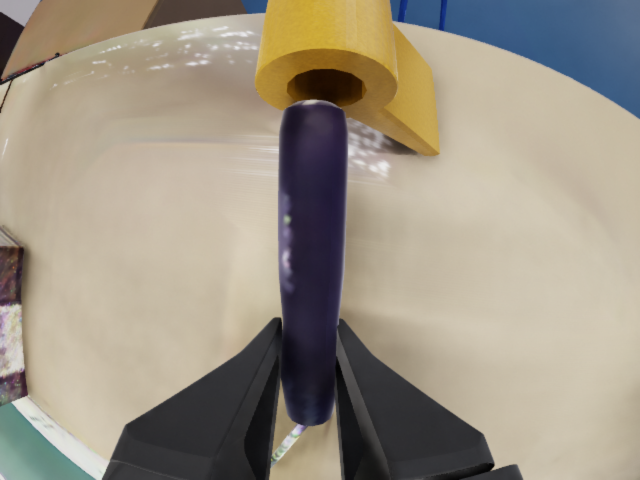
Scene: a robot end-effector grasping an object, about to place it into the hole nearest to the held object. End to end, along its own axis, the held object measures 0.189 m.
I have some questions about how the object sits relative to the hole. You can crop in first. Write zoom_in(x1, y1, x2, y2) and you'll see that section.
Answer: zoom_in(90, 20, 480, 410)
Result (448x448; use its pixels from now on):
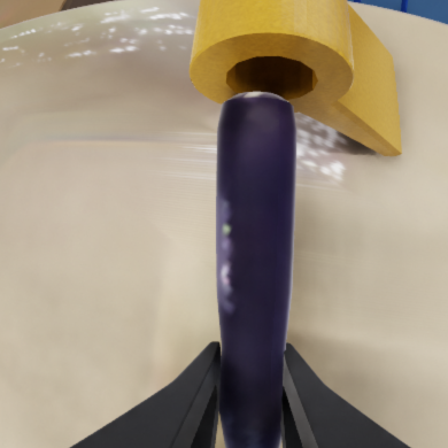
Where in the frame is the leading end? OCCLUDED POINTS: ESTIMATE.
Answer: [258, 97]
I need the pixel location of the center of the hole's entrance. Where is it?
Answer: [271, 81]
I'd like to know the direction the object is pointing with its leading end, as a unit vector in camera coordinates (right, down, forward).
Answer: [0.03, -0.98, -0.21]
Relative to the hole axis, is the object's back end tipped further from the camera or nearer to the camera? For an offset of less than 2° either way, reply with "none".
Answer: further
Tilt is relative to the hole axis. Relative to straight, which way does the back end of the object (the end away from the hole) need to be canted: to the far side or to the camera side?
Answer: Camera side
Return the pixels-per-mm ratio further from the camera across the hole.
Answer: 1.8
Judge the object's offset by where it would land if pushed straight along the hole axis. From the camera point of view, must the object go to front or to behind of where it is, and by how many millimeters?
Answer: To front, 6 mm
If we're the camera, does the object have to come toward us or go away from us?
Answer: toward us
